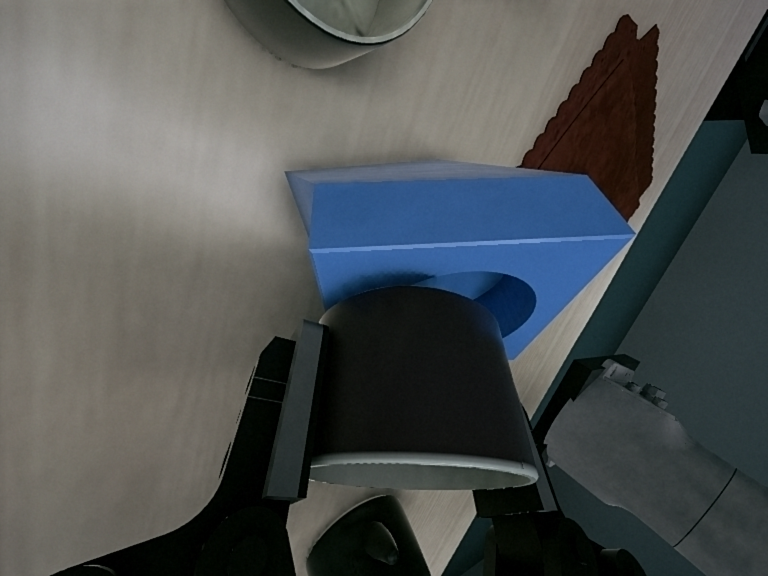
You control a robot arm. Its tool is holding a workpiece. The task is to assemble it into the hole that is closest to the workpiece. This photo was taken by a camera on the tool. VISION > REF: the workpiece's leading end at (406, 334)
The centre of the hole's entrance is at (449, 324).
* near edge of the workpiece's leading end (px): (389, 282)
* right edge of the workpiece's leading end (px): (494, 327)
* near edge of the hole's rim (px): (445, 274)
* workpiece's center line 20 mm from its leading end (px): (407, 396)
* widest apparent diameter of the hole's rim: 172 px
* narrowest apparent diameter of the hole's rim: 80 px
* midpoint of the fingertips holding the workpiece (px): (404, 370)
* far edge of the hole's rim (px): (451, 355)
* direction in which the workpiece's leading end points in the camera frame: [0.03, -0.79, 0.61]
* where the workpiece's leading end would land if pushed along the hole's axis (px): (403, 315)
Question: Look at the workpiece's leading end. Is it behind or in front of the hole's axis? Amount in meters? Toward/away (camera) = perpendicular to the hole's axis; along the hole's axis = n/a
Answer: 0.0122 m in front
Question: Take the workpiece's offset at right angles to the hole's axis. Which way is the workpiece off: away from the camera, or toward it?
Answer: toward
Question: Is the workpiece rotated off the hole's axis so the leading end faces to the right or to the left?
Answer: right
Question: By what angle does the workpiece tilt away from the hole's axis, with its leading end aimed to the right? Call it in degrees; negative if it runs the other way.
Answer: 6
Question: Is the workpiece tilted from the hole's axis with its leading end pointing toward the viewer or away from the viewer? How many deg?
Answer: 3° away
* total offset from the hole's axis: 0.0195 m
